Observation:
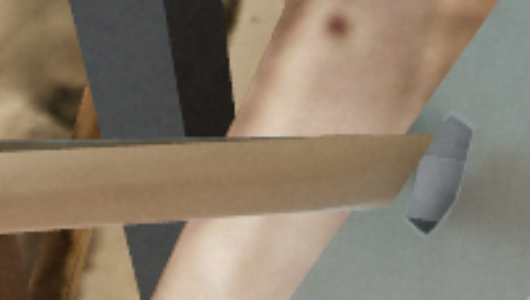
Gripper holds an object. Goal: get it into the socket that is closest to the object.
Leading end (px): (410, 172)
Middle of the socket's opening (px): (438, 175)
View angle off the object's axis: 68.3°
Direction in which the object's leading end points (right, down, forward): [0.95, -0.03, 0.31]
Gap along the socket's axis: 3.2 mm
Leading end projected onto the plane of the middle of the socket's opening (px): (446, 177)
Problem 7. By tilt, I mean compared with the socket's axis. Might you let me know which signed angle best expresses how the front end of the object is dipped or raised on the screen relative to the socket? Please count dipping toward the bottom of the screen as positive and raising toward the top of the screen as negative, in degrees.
-9.5°
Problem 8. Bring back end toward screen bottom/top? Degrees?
Toward screen top, 9.5°
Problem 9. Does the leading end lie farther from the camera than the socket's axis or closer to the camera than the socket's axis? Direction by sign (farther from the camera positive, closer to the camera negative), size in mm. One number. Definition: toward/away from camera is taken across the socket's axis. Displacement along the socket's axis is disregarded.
-1.9
